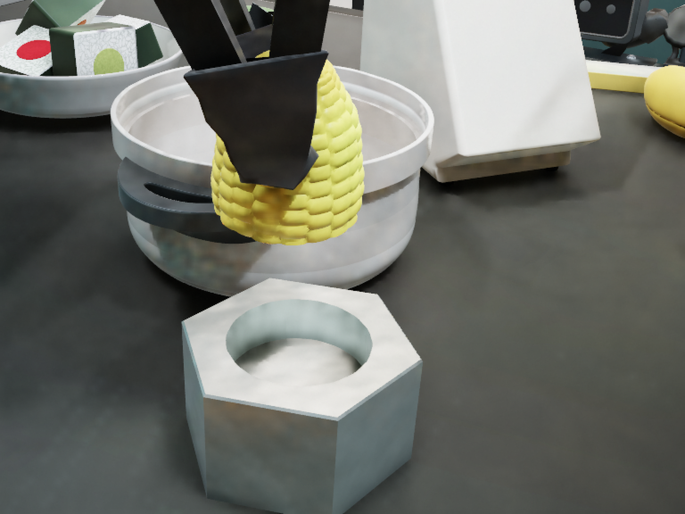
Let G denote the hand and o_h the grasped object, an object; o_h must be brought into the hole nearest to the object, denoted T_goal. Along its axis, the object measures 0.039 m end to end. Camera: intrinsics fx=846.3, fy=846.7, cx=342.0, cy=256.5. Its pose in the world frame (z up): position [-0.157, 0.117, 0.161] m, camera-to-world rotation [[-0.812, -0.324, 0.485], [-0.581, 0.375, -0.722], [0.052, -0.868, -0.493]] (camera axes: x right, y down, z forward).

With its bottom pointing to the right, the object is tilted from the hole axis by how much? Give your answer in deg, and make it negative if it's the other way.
-0.7

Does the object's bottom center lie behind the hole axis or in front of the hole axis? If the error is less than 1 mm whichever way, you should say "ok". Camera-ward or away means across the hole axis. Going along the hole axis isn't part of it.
behind

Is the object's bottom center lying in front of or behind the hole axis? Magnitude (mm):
behind, 6.0 mm

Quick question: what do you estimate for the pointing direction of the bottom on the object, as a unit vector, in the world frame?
[0.06, -0.06, -1.00]

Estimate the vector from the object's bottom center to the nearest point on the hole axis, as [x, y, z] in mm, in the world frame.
[-6.7, 2.4, 0.0]

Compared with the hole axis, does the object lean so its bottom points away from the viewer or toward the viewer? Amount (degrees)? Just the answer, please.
away, 5.1°

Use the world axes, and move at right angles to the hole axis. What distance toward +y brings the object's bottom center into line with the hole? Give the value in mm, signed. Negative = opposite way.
2.4

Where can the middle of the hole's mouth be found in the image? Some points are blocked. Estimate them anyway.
(299, 339)

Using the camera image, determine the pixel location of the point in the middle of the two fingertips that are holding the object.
(286, 163)

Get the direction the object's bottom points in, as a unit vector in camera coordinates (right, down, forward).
[-0.07, 0.82, 0.57]

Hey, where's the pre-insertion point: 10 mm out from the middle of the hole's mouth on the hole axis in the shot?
(300, 307)

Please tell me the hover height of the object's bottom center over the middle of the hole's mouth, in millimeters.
36.0 mm

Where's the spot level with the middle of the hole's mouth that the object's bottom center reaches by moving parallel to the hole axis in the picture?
(285, 326)

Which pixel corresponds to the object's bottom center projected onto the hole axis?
(303, 216)

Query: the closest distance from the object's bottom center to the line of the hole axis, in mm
7.1 mm
